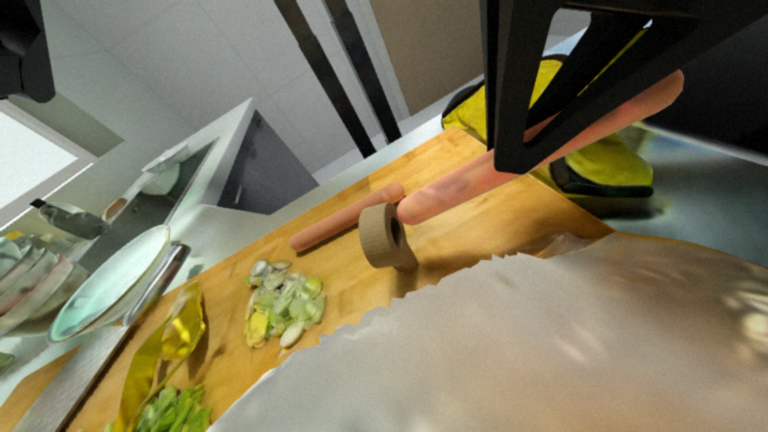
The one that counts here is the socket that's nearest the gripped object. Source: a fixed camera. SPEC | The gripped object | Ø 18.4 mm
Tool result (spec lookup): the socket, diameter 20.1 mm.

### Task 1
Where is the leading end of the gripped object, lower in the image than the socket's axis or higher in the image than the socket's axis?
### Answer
Higher

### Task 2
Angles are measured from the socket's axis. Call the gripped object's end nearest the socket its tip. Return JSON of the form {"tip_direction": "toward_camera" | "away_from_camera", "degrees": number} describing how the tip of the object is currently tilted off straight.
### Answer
{"tip_direction": "away_from_camera", "degrees": 11}

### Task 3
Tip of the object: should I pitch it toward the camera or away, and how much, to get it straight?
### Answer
Toward, 11°

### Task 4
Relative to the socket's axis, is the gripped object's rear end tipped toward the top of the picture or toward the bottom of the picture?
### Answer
Up

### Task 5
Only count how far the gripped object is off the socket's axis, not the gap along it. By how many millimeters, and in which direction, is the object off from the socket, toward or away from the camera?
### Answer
7.5 mm away from the camera
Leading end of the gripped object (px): [399, 217]
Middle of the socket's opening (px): [396, 232]
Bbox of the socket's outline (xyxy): [390, 216, 402, 248]
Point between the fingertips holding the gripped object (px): [504, 163]
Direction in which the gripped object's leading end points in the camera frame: [-0.77, 0.41, 0.48]
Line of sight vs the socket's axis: 73°
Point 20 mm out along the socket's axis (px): [428, 225]
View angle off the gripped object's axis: 64°
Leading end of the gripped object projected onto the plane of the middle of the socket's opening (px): [396, 217]
